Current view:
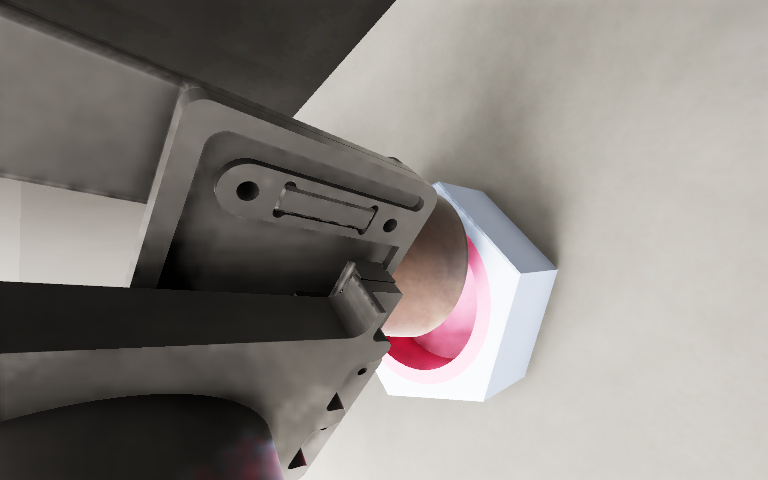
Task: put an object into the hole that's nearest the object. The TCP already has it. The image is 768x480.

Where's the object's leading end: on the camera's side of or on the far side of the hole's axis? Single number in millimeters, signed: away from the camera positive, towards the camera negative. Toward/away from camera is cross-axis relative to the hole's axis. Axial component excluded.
-9
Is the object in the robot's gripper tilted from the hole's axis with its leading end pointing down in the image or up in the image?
down
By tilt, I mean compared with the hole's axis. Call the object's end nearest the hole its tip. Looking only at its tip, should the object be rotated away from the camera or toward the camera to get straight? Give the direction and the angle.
Away from the camera, 4°
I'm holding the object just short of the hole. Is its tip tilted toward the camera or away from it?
Toward the camera.
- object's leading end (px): (409, 261)
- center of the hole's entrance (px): (411, 294)
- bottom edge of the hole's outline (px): (418, 369)
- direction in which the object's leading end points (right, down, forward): [0.76, 0.16, 0.63]
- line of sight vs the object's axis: 46°
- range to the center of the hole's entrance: 21.2 cm
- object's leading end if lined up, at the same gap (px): (401, 295)
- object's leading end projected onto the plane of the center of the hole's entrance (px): (419, 261)
